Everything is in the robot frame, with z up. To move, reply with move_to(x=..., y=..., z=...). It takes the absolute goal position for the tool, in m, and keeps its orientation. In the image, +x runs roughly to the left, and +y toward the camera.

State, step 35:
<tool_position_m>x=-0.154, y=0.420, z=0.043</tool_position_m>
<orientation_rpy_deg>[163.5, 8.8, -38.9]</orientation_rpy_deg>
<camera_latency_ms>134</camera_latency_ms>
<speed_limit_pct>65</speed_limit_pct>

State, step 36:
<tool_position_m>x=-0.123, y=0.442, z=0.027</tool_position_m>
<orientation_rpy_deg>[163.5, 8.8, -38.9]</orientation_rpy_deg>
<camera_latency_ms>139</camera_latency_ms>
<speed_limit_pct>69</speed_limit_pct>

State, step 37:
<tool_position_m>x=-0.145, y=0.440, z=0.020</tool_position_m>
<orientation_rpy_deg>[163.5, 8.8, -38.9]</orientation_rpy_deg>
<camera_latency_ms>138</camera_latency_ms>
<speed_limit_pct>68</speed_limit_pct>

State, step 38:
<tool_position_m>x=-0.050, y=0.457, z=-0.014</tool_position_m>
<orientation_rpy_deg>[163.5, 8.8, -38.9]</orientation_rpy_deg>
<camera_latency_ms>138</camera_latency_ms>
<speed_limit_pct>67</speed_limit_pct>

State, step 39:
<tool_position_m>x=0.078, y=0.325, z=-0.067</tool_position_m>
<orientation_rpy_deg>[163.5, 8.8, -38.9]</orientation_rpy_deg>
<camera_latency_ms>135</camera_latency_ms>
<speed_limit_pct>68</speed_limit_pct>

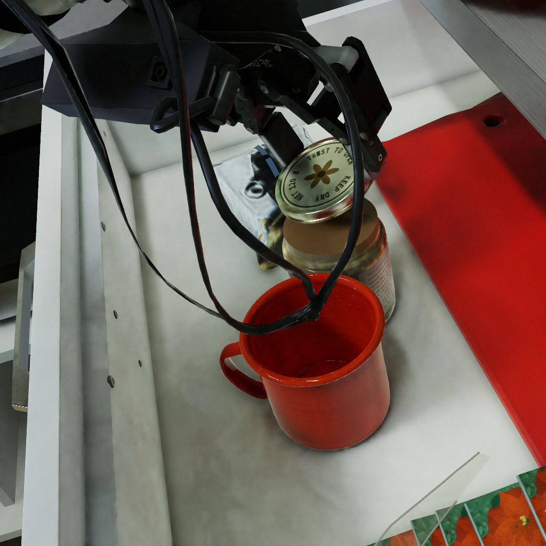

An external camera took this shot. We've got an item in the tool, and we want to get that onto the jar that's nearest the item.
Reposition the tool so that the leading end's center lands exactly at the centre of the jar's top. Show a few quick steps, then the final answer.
Now at x=0.078, y=0.325, z=-0.067
Move by x=0.002, y=0.014, z=-0.024
x: 0.078 + 0.002 = 0.080
y: 0.325 + 0.014 = 0.339
z: -0.067 - 0.024 = -0.091
=> move_to(x=0.080, y=0.339, z=-0.091)
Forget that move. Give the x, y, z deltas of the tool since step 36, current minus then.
x=0.201, y=-0.117, z=-0.094
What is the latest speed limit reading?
68%
